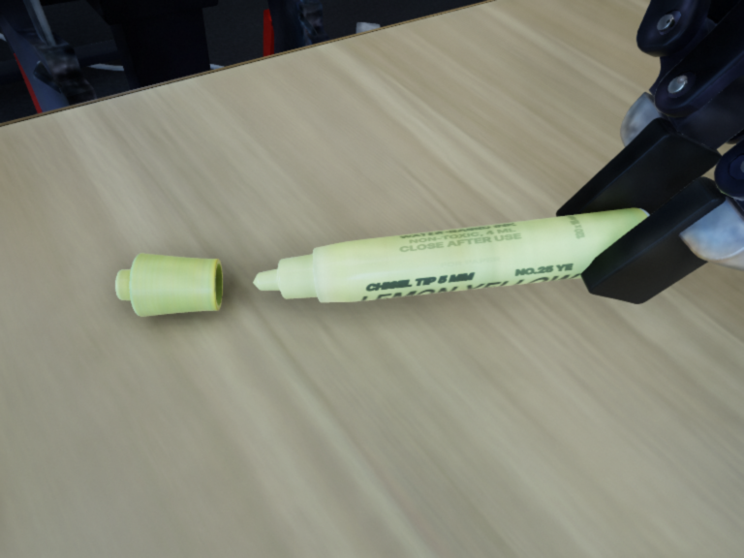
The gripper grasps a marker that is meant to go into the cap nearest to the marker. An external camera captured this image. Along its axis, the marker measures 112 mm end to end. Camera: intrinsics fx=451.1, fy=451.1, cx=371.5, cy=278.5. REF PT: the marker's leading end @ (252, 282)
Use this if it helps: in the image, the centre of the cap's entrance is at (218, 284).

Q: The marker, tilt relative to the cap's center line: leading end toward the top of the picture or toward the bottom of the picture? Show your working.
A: Leading end at (252, 282)
50 mm back along its center line: (423, 263)
If it were straight, that would be at (418, 281)
The difference has a component of 17.7 px toward the top of the picture
At about 3.34 px/mm, that's 17.7 / 3.34 = 5.3 mm
Its rear end leans asin(5.3 / 50) = 6° that way, so its leading end points toward the bottom of the picture
Answer: Down
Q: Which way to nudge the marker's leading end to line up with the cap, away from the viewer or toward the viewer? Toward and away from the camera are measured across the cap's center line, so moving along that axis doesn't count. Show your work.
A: Leading end at (252, 282), cap at (218, 284)
Gap along the axis ≈ 10.7 mm
Pushed straight in, it lands at (214, 282)
Its miss has a component of 4.1 px toward the viewer
Scale that way ≈ 0.57 px/mm
Offset = 4.1 / 0.57 = 7.2 mm
Answer: Away
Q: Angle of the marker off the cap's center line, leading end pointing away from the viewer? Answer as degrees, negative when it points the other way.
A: +12
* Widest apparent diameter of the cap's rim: 42 px
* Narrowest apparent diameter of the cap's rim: 7 px
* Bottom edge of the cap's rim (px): (218, 305)
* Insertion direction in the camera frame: [-0.99, 0.00, -0.17]
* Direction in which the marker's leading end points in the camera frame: [-0.99, 0.11, 0.03]
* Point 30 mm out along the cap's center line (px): (318, 284)
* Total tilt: 13°
